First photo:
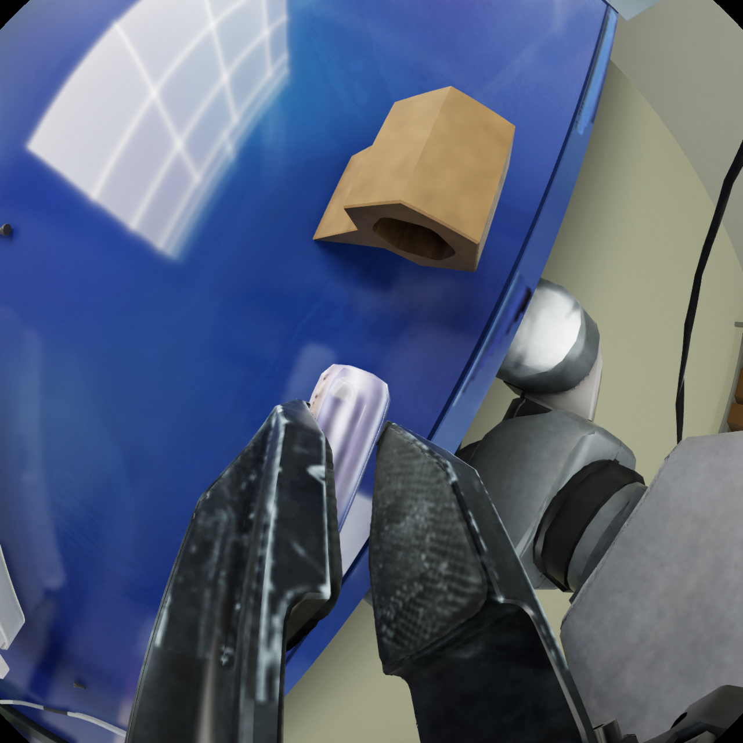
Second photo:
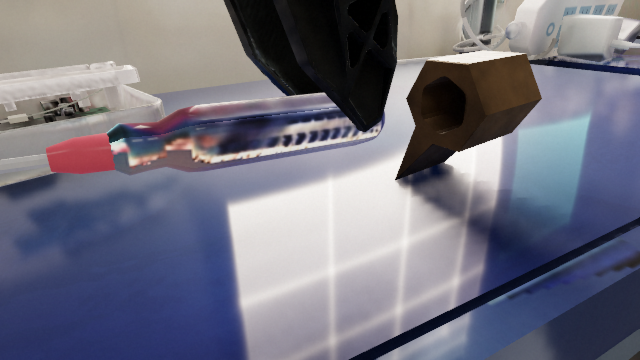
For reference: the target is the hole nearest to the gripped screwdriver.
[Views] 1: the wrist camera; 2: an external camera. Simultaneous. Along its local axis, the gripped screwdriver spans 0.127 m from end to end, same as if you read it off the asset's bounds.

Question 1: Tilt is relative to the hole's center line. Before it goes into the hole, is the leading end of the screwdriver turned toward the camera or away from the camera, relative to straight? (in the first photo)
away
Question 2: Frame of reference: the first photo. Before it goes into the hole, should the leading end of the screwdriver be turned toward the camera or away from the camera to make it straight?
toward
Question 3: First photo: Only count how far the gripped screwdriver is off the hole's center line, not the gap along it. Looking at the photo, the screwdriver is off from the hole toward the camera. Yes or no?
Yes
